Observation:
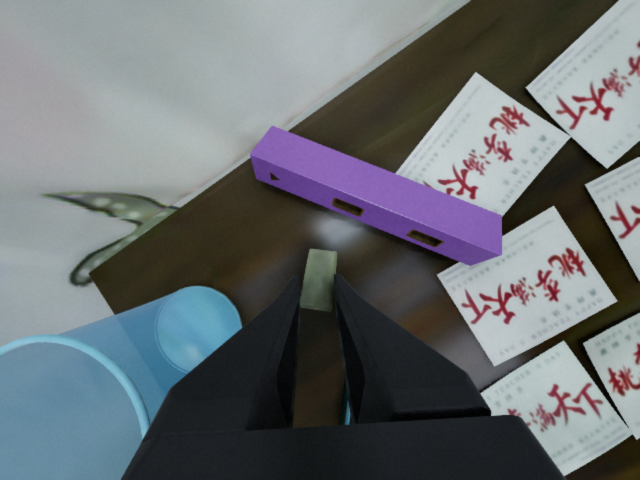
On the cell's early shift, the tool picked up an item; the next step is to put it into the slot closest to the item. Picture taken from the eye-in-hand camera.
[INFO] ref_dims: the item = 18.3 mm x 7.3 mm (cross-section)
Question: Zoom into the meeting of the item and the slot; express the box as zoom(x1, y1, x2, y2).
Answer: zoom(240, 180, 410, 350)
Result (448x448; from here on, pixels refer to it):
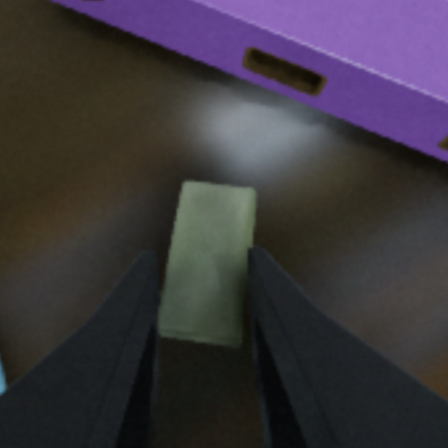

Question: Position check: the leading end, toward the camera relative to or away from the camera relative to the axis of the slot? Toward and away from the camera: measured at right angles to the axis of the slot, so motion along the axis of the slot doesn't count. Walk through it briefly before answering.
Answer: Leading end at (220, 189), slot at (283, 72)
Gap along the axis ≈ 36.6 mm
Pushed straight in, it lands at (268, 75)
Its miss has a component of 8.9 px away from the camera
Scale that way ≈ 2.17 px/mm
Offset = 8.9 / 2.17 = 4.1 mm
Answer: Away

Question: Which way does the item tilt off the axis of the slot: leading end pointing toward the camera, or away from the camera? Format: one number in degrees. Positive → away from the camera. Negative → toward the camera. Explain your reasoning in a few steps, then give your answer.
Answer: If it were straight, the item would be seen about 68° from end-on
It's seen about 62° from end-on
Its tail end leans 68 - 62 = 6° toward the camera, so its leading end points away from the camera
Answer: 6

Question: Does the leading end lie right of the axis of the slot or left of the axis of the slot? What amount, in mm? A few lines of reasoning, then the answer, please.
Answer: Leading end at (220, 189), slot at (283, 72)
Gap along the axis ≈ 36.6 mm
Pushed straight in, it lands at (268, 75)
Its miss has a component of 12.5 px left
Scale that way ≈ 3.68 px/mm
Offset = 12.5 / 3.68 = 3.4 mm
Answer: Left, 3.4 mm

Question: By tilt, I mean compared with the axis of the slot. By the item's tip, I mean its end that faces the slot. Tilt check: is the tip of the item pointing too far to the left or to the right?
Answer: left
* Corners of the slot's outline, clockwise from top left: (251, 47), (324, 77), (313, 95), (245, 67)
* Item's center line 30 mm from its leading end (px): (202, 310)
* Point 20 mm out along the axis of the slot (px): (258, 132)
